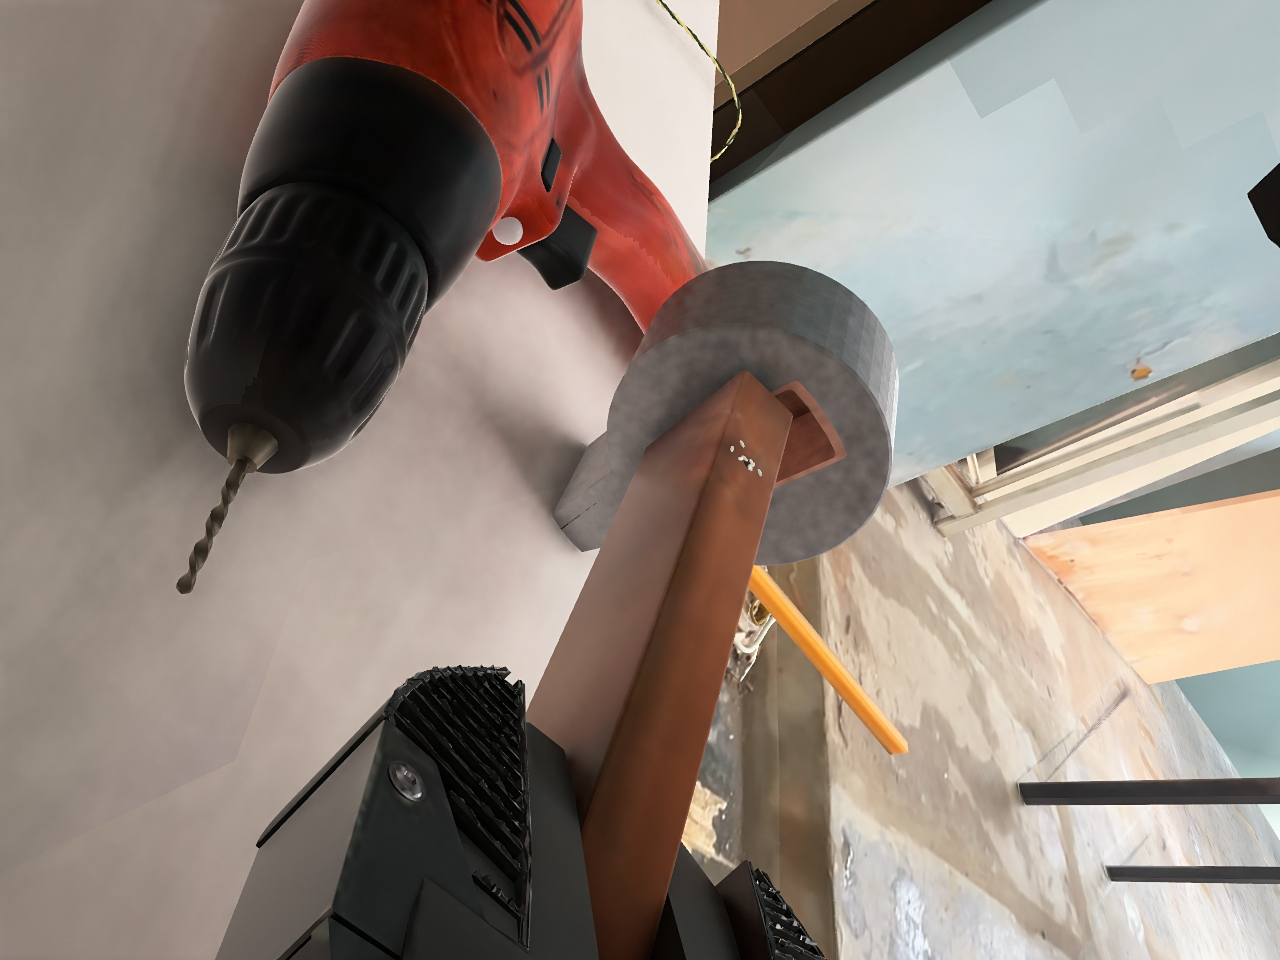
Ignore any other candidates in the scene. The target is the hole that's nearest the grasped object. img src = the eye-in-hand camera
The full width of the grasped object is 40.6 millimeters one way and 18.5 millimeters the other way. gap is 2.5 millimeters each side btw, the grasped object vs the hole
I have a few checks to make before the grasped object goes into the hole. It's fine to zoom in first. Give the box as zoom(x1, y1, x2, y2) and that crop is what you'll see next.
zoom(440, 260, 1050, 870)
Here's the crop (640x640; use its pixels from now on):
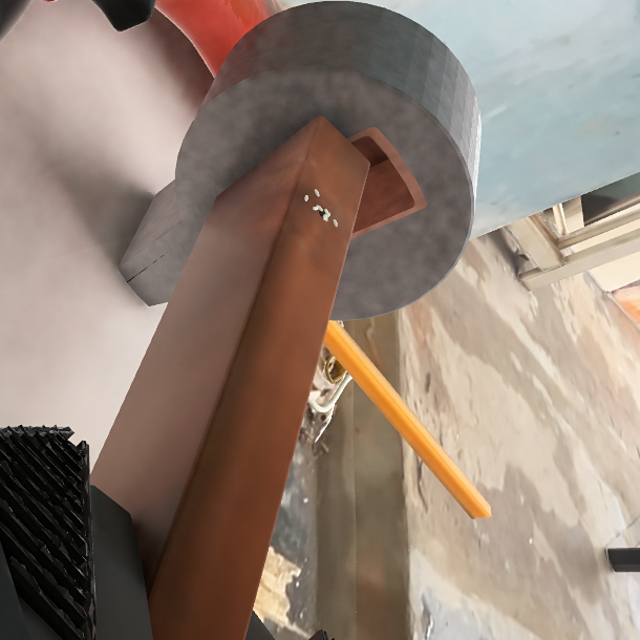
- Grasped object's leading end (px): (290, 182)
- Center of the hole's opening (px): (319, 203)
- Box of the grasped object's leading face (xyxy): [213, 113, 372, 244]
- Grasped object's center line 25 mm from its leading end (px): (270, 237)
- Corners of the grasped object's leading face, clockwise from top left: (213, 198), (320, 113), (372, 164), (263, 244)
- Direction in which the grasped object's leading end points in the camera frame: [0.25, -0.57, 0.79]
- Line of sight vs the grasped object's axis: 34°
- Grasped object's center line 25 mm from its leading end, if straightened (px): (271, 237)
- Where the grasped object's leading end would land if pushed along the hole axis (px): (291, 177)
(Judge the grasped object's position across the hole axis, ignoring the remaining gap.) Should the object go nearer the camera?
No
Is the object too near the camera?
Yes
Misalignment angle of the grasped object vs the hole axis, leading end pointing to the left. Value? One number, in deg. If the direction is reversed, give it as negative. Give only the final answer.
-1
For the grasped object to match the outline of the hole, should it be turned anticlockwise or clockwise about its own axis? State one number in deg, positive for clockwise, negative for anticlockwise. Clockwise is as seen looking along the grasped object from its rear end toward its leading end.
12
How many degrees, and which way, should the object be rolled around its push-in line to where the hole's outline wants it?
12° clockwise.
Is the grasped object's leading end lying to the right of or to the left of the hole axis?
Left
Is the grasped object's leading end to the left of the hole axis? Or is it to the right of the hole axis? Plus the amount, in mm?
Left, 8.9 mm
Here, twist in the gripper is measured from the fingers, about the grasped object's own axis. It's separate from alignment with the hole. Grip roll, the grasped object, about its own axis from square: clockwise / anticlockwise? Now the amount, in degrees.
Clockwise, 1°
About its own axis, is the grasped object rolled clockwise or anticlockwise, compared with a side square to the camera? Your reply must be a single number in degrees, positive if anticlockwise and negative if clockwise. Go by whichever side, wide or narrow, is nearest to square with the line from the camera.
-28
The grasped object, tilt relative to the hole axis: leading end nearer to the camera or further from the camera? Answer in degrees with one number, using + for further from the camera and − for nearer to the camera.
-1
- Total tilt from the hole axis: 1°
